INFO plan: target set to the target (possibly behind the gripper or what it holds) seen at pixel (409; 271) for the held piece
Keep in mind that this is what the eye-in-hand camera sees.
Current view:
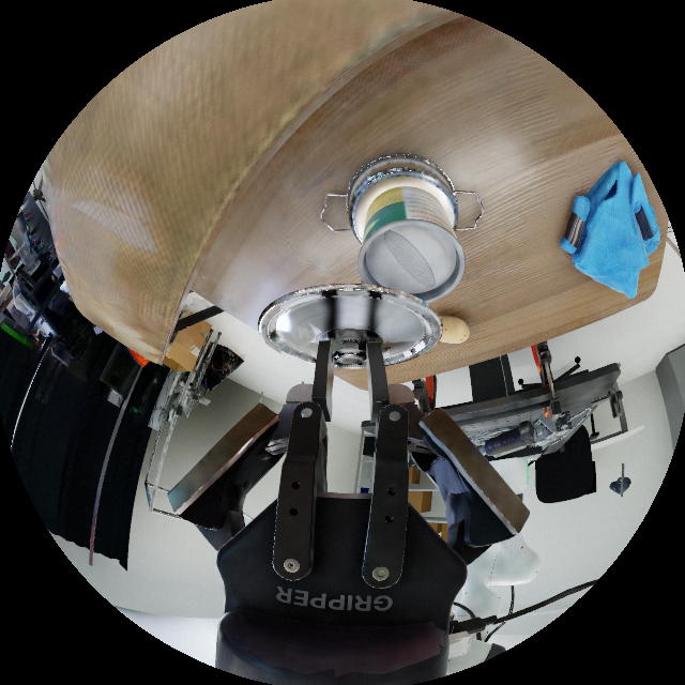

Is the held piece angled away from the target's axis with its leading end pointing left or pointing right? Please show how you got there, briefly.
Leading end at (350, 335)
10 mm back along its center line: (350, 352)
If it were straight, that would be at (348, 351)
The difference has a component of 1.7 px right
At about 1.9 px/mm, that's 1.7 / 1.9 = 0.9 mm
Its back end leans asin(0.9 / 10) = 5° that way, so its leading end points left
Answer: Left
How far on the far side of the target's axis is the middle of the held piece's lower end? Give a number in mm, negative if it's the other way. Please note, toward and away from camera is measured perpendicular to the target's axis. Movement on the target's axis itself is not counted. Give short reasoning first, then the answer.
Leading end at (350, 335), target at (409, 271)
Gap along the axis ≈ 40.9 mm
Pushed straight on, it lands at (358, 284)
Its miss has a component of 16.0 px to the far side
Scale that way ≈ 1.2 px/mm
Offset = 16.0 / 1.2 = 13.3 mm
Answer: +13.3
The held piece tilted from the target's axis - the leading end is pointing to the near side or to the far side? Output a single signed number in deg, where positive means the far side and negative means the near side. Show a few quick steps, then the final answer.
Leading end at (350, 335)
10 mm back along its center line: (350, 352)
If it were straight, that would be at (348, 351)
The difference has a component of 1.8 px to the far side
At about 1.0 px/mm, that's 1.8 / 1.0 = 1.8 mm
Its back end leans asin(1.8 / 10) = 10° that way, so its leading end points to the near side
Answer: -10
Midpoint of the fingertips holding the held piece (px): (350, 355)
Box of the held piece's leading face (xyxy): [272, 290, 428, 360]
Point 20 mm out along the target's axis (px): (411, 294)
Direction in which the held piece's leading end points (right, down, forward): [0.03, -0.92, 0.39]
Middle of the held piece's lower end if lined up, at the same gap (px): (412, 324)
